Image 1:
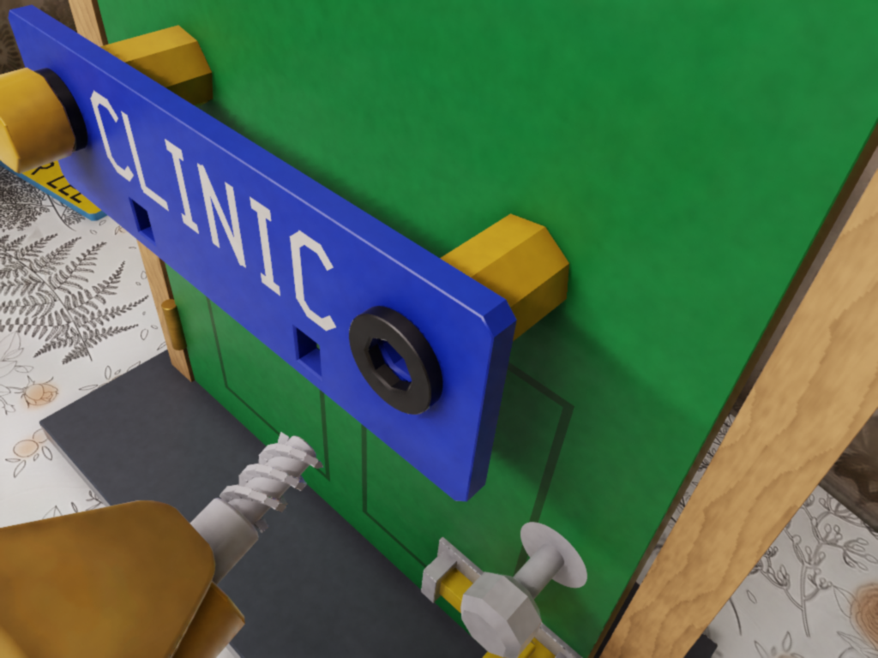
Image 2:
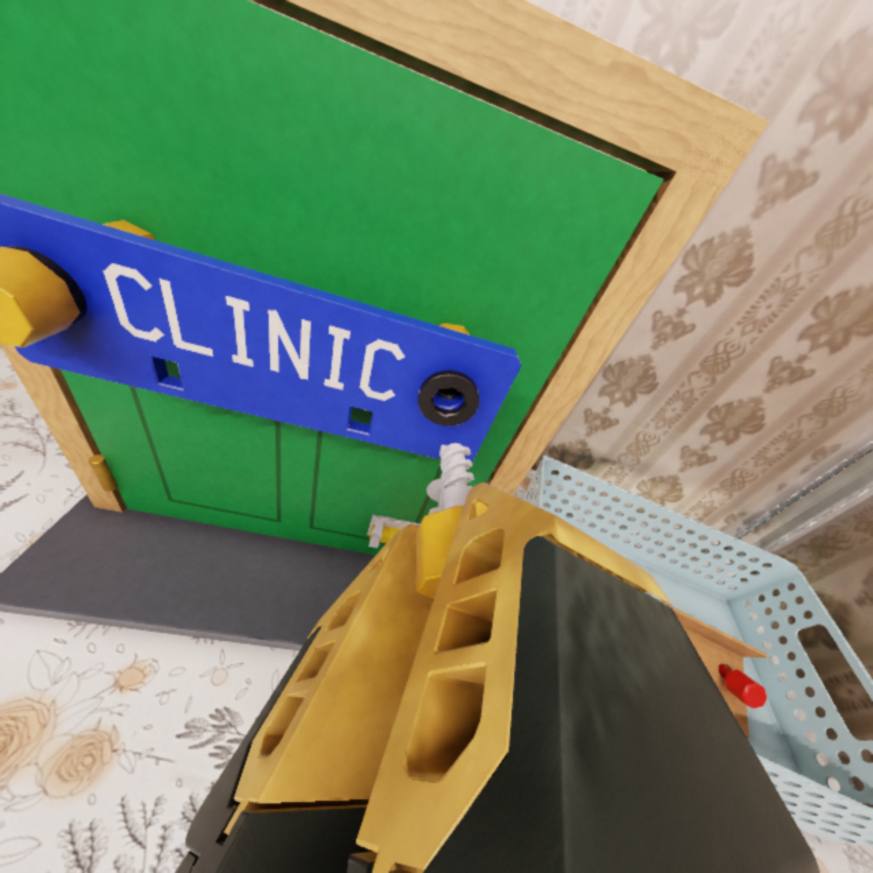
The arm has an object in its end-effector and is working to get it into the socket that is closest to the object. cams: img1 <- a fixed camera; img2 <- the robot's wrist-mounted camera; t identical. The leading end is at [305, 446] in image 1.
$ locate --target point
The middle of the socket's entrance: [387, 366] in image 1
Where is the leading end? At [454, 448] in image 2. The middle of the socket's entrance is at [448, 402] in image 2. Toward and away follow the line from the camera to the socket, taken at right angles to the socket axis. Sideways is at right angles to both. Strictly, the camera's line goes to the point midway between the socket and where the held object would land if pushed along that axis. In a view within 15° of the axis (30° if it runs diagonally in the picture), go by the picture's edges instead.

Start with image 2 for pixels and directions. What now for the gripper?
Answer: Tilt the object's back end 4° left and 10° closer to the camera, pivoting on its leading end. Move the object 2.2 mm left and 2.4 mm closer to the camera. Then guide it straight in.
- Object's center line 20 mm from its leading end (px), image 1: [225, 530]
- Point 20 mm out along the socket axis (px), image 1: [311, 419]
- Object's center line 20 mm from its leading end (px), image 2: [459, 500]
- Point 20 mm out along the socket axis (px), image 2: [448, 434]
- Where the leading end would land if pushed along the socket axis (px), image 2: [454, 407]
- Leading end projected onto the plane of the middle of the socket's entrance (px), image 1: [397, 378]
